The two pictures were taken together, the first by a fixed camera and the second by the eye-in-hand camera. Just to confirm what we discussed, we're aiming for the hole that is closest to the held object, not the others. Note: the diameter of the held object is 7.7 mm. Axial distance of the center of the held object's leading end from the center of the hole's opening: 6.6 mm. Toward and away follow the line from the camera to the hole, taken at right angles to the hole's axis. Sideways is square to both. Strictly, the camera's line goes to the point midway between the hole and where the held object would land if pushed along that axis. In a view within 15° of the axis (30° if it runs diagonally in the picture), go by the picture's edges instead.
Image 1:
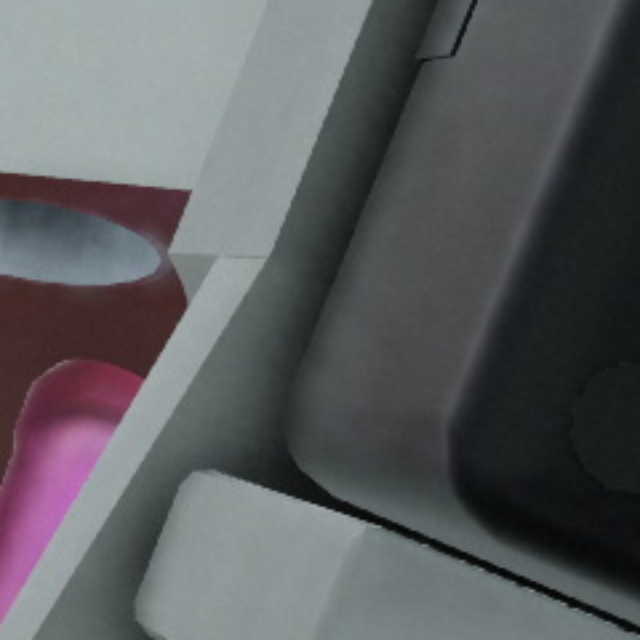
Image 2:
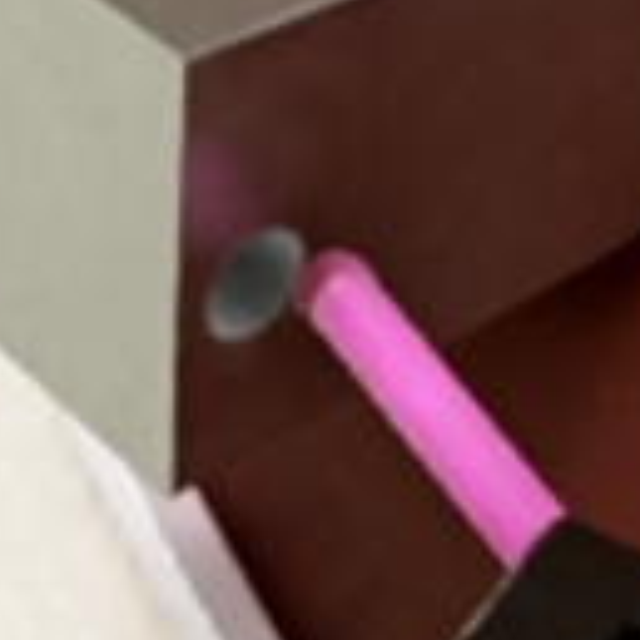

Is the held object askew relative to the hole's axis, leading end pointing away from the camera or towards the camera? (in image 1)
away

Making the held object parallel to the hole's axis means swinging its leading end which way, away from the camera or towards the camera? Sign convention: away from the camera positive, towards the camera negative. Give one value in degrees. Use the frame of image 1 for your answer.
-7

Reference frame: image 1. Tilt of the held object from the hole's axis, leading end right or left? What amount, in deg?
10° right

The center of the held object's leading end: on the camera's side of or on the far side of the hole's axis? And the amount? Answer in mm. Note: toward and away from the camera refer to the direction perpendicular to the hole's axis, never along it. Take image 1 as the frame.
1.9 mm to the far side
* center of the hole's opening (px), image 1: (36, 242)
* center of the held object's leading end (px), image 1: (109, 387)
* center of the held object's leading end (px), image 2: (321, 273)
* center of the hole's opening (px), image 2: (255, 285)
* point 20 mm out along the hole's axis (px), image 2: (388, 388)
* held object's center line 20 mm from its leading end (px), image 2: (432, 411)
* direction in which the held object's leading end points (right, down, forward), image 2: [-0.59, -0.67, 0.46]
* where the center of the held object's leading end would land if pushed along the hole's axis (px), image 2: (279, 241)
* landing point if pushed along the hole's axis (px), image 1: (127, 268)

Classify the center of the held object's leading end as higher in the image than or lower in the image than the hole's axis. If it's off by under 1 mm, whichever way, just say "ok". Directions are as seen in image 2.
higher

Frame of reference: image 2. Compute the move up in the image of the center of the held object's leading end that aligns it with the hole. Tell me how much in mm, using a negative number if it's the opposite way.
-5.0
